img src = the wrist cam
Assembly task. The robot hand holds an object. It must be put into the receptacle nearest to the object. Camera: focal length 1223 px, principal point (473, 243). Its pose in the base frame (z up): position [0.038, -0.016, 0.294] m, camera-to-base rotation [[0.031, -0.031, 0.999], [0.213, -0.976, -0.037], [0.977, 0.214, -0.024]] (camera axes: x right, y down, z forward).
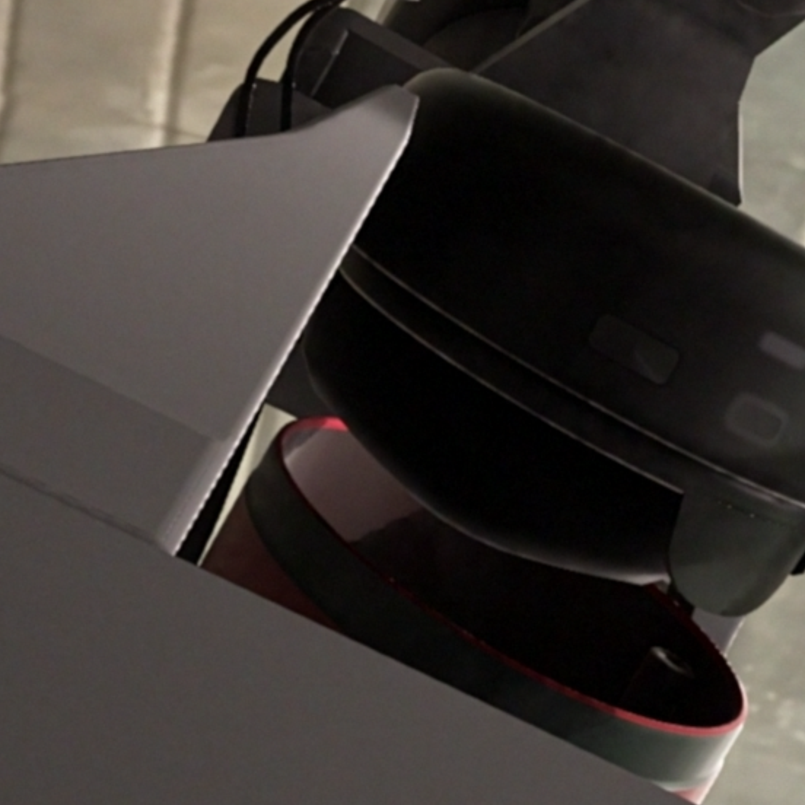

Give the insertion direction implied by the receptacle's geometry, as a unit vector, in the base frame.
[0.03, -0.96, -0.29]
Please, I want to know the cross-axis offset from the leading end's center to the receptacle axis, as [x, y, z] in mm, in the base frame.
[10.0, -2.4, 8.9]
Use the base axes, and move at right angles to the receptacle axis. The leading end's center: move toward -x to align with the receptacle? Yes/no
No
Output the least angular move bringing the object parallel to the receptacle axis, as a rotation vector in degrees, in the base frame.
[0, 0, 0]
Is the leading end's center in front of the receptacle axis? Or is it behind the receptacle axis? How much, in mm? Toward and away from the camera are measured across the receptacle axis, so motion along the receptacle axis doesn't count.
11 mm in front
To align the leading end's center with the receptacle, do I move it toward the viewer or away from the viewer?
Away
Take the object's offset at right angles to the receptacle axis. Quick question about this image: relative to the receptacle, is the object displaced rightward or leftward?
It's displaced leftward.
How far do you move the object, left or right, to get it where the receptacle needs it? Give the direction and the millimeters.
8 mm right
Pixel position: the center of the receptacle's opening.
(511, 556)
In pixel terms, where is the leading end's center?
(467, 496)
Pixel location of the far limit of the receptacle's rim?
(536, 501)
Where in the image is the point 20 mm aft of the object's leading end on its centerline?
(552, 344)
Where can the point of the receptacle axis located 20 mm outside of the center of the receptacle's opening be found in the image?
(592, 416)
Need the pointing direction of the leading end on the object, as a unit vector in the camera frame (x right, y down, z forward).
[-0.48, 0.87, 0.08]
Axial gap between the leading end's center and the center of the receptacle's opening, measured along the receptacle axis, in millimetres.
6 mm
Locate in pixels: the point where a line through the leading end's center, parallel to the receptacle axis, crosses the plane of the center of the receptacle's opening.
(440, 544)
